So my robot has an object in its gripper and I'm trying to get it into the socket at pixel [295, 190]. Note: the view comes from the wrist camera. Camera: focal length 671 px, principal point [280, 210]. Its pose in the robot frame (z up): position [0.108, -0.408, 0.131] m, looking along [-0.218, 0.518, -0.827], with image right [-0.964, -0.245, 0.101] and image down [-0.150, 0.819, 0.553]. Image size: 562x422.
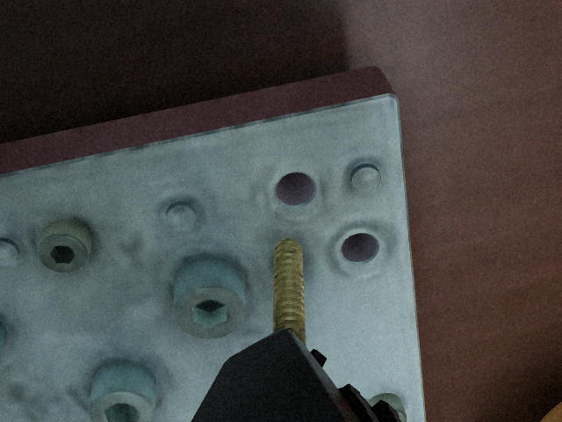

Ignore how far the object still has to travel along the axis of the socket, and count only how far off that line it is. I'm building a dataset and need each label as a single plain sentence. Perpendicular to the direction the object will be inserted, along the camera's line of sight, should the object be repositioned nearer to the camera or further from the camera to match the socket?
It should be repositioned nearer to the camera.
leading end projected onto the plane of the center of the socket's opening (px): [286, 233]
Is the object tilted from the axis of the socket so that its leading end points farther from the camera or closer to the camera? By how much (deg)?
1° closer
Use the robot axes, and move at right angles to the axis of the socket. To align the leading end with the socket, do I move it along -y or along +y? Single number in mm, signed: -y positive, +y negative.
9
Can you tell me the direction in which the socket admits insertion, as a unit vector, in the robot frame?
[0.00, 0.00, -1.00]
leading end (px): [288, 246]
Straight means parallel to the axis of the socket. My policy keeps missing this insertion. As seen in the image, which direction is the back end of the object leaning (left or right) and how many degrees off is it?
Left, 6 degrees
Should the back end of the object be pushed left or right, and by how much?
Right, 6°
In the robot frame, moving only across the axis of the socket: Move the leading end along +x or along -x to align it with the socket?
+x
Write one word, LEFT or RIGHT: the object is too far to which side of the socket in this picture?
LEFT
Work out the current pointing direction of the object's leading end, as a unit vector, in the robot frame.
[-0.09, -0.06, -0.99]
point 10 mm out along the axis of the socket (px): [303, 224]
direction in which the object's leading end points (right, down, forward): [0.00, -0.59, 0.81]
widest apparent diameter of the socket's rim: 39 px
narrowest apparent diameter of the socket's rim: 32 px
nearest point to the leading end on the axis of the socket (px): [298, 201]
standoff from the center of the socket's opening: 4 mm
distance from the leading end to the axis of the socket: 9 mm
